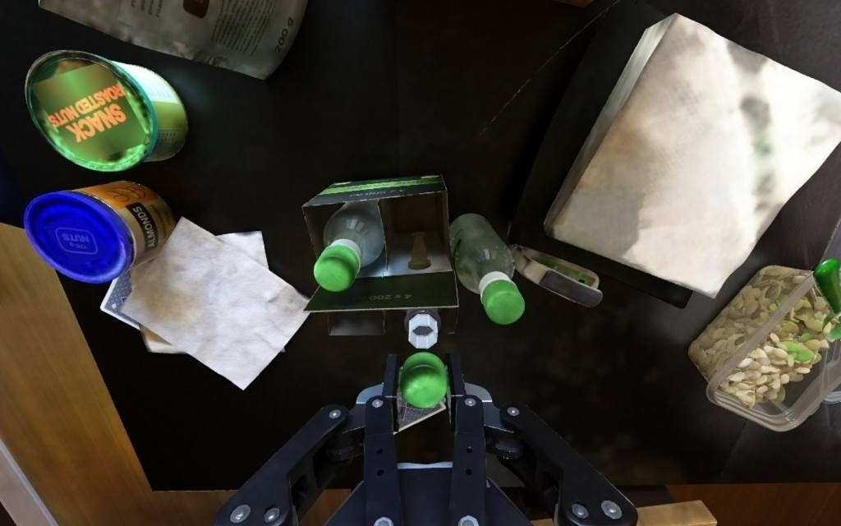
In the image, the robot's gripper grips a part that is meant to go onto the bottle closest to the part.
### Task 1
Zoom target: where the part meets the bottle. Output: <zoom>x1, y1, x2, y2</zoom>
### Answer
<zoom>370, 290, 510, 430</zoom>
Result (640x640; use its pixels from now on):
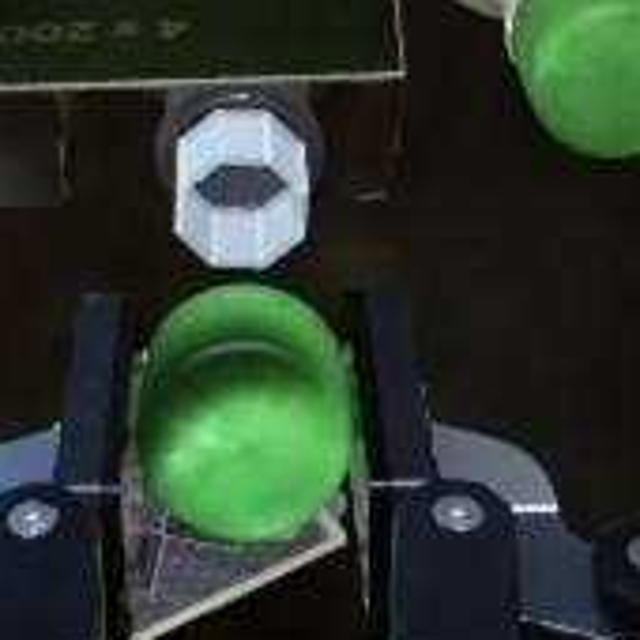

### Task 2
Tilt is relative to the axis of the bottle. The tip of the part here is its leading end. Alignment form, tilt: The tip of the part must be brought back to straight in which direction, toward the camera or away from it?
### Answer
The tip must be brought back 15° toward the camera.

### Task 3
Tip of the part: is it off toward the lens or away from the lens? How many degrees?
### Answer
Away from the lens, 15°

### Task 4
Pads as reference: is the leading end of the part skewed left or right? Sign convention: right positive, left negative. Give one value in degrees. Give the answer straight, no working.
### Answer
0
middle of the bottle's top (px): (241, 212)
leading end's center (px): (244, 381)
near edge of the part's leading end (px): (241, 283)
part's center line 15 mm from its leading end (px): (245, 437)
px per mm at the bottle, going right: 6.8
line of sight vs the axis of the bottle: 34°
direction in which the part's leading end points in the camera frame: [0.00, -0.11, 0.99]
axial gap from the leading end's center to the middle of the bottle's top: 35 mm
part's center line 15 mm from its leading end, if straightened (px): (246, 467)
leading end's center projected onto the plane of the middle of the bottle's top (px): (239, 222)
